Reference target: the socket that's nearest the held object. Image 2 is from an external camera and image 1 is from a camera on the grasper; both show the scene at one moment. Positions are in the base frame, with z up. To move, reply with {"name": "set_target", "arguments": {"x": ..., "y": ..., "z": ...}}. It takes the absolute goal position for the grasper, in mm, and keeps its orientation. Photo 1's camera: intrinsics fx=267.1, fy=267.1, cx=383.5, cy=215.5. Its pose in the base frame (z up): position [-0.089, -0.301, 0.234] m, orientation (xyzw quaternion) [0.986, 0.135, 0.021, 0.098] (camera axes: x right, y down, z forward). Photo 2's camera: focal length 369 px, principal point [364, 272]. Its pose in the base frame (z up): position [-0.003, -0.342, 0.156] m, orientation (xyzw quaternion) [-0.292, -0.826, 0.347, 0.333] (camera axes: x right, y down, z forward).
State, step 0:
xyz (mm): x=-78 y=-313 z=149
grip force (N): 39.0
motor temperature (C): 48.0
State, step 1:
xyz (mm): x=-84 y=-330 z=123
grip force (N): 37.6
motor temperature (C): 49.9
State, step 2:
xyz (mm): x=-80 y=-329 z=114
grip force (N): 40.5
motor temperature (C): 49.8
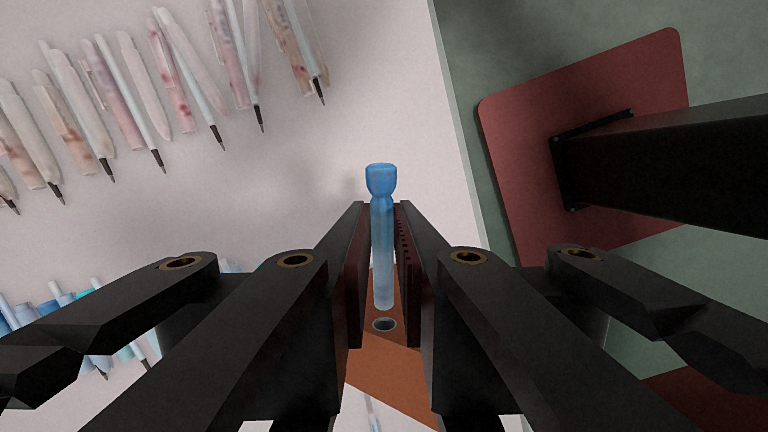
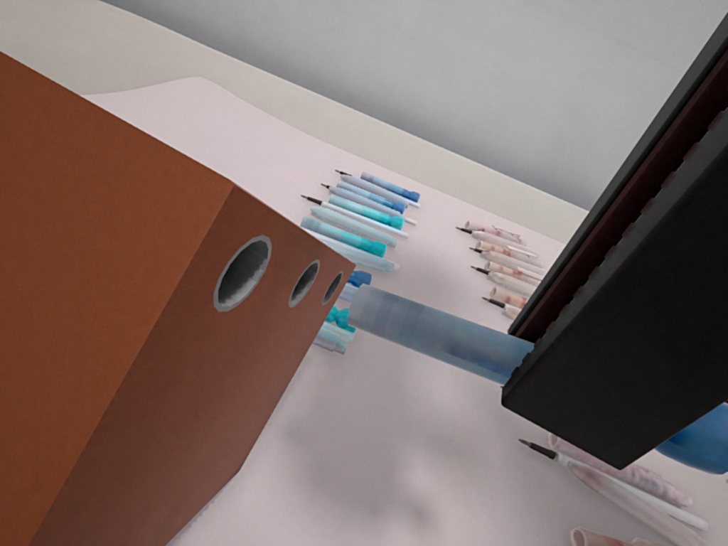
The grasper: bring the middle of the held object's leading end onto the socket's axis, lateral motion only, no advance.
{"name": "set_target", "arguments": {"x": -80, "y": -329, "z": 111}}
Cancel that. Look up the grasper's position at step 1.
x=-84 y=-330 z=123
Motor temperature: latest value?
49.8 C
